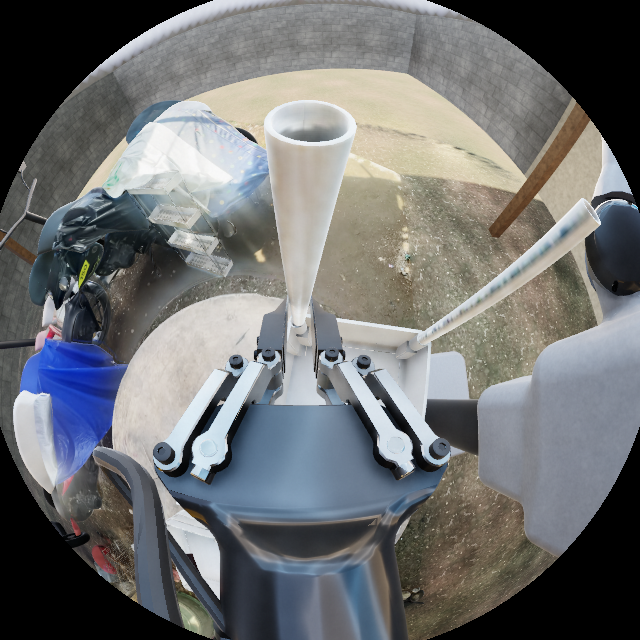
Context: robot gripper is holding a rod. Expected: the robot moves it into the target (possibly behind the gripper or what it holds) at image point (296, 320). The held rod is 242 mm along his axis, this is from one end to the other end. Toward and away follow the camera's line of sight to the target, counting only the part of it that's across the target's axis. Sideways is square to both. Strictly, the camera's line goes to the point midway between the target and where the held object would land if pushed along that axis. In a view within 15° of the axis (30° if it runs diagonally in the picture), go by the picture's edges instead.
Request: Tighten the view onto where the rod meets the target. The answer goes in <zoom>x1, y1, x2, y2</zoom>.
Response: <zoom>260, 280, 360, 380</zoom>
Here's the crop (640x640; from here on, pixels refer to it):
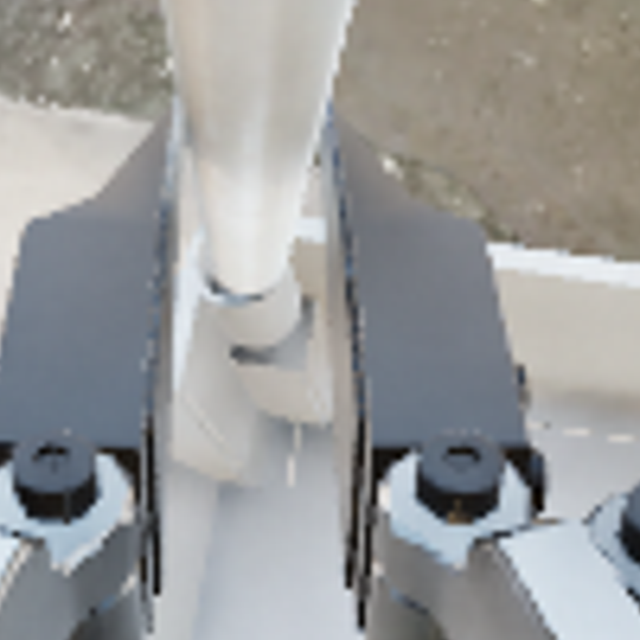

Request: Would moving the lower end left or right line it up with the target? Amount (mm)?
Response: 2 mm left

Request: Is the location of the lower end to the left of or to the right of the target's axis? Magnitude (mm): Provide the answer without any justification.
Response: 2 mm right

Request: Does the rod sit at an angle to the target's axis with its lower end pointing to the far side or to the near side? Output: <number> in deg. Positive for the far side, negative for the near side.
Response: 12

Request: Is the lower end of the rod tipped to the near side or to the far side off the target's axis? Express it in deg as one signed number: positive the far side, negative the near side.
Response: 12

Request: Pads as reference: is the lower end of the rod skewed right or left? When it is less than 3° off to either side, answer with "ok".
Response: ok

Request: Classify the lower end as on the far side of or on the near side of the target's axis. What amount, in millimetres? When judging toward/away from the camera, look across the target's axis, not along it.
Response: 1 mm to the near side
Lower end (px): (247, 255)
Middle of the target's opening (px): (235, 259)
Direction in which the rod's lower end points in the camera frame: [-0.09, 0.12, 0.99]
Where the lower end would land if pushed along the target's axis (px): (250, 261)
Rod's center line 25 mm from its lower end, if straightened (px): (229, 208)
